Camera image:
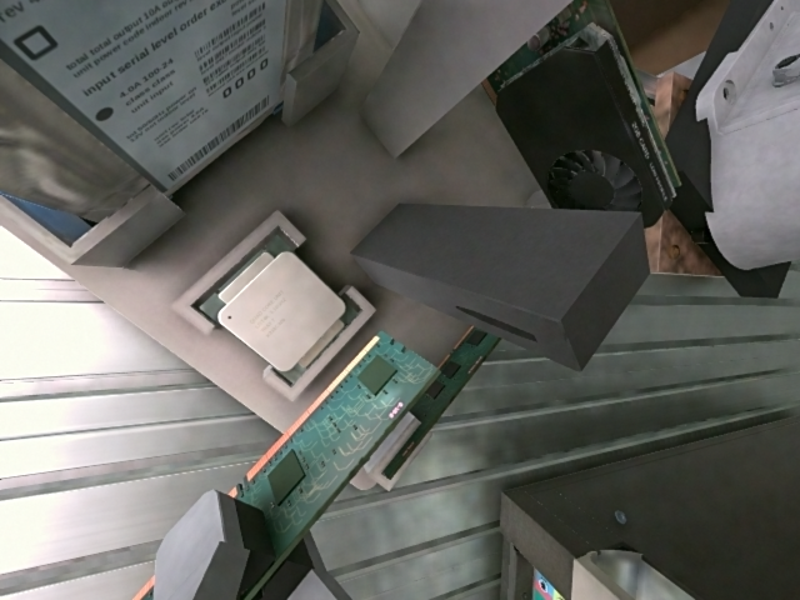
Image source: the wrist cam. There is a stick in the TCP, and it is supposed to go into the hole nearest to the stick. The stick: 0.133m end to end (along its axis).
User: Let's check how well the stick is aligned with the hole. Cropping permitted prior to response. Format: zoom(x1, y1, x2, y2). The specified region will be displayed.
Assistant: zoom(200, 170, 570, 540)
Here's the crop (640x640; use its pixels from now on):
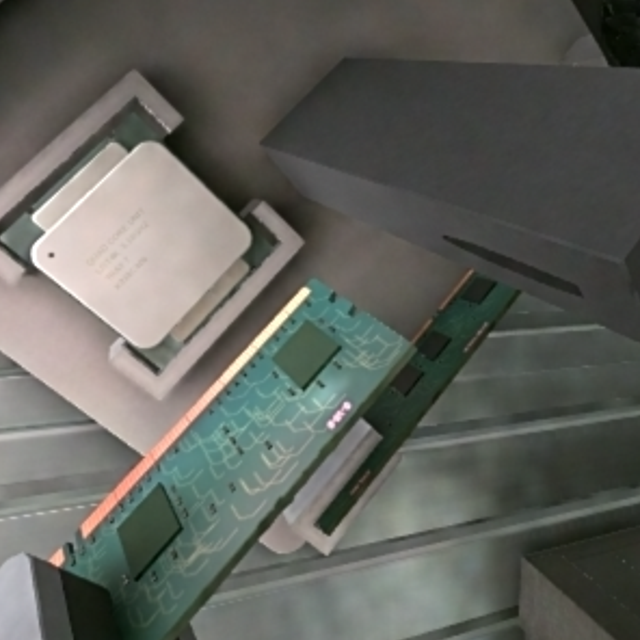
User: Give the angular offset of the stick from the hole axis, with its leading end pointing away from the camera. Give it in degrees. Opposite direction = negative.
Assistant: 0
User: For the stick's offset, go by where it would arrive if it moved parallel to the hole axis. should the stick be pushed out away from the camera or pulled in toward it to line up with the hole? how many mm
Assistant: pushed out away from the camera, 3 mm
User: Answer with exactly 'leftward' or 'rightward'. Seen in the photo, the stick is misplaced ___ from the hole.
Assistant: leftward
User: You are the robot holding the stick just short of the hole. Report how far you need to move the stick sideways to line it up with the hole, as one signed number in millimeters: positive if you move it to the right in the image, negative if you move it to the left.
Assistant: +14 mm
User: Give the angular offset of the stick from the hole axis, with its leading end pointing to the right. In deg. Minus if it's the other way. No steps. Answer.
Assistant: +1
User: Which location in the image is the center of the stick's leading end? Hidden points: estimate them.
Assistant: [359, 308]
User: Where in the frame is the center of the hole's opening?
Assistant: [503, 261]
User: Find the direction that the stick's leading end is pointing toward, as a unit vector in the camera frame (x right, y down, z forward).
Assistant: [0.67, -0.71, 0.22]
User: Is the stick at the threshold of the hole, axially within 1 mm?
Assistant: no
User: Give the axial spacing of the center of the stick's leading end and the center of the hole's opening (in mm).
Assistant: 24
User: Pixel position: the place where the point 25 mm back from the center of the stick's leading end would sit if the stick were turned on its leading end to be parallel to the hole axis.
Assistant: [259, 423]
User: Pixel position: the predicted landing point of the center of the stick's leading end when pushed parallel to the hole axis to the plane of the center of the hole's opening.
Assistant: [445, 208]
